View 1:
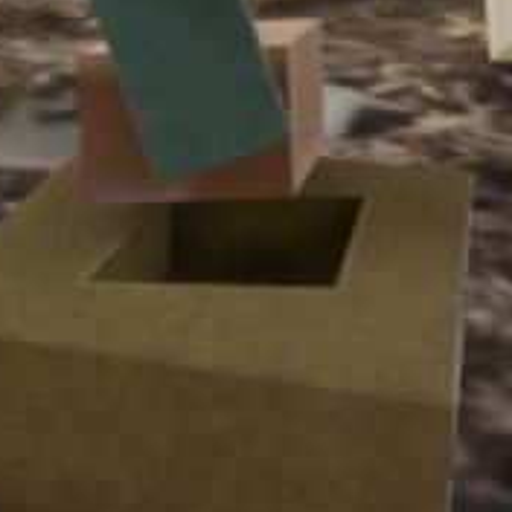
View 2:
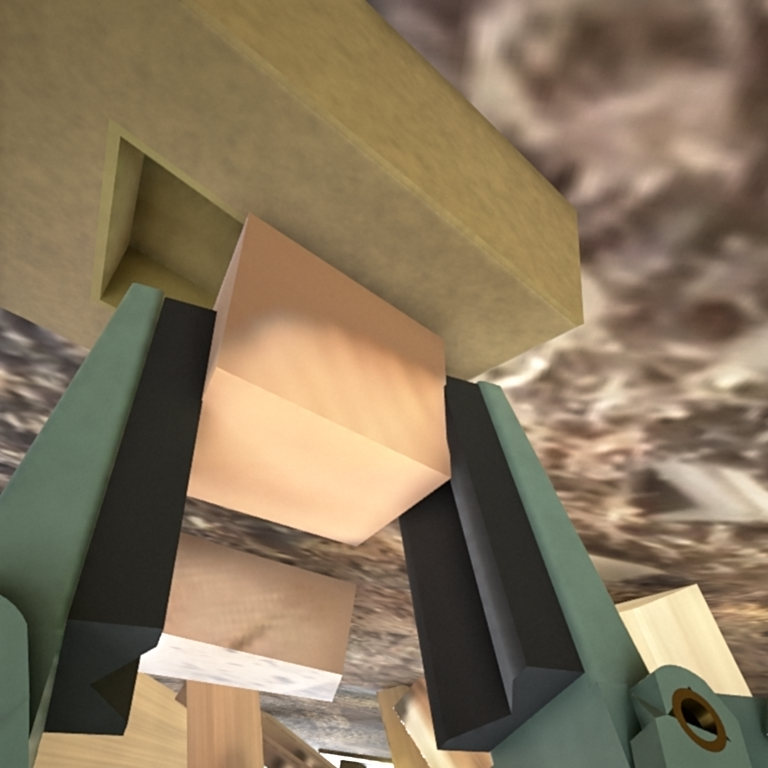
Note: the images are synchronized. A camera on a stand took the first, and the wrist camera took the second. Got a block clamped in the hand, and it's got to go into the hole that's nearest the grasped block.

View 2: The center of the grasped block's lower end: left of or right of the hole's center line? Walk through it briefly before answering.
Leading end at x=317, y=342, hole at x=220, y=296
Gap along the axis ≈ 4.6 mm
Pushed straight in, it lands at x=322, y=322
Its miss has a component of 105.4 px right
Scale that way ≈ 5.83 px/mm
Offset = 105.4 / 5.83 = 18.1 mm
Answer: Right
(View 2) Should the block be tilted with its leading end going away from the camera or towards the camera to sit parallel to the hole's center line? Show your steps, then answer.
Leading end at x=317, y=342
20 mm back along its center line: x=307, y=444
If it were straight, that would be at x=292, y=443
The difference has a component of 2.6 px towards the camera
At about 3.05 px/mm, that's 2.6 / 3.05 = 0.9 mm
Its rear end leans asin(0.9 / 20) = 3° that way, so its leading end points away from the camera
Answer: Towards
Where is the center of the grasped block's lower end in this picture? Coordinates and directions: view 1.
x=213, y=173
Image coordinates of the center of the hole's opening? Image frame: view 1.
x=237, y=235
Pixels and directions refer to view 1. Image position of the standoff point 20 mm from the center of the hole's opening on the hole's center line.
x=240, y=123
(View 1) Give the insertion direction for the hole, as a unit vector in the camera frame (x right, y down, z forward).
[-0.01, 0.98, 0.18]
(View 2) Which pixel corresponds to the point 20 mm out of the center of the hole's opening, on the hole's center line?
x=184, y=391
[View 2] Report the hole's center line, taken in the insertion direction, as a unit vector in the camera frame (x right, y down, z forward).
[0.13, -0.82, 0.56]
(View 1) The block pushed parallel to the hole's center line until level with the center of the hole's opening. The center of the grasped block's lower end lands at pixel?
x=212, y=196
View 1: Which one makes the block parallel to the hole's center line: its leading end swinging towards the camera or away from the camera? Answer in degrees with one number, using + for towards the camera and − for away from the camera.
-6
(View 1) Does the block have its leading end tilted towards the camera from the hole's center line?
Yes
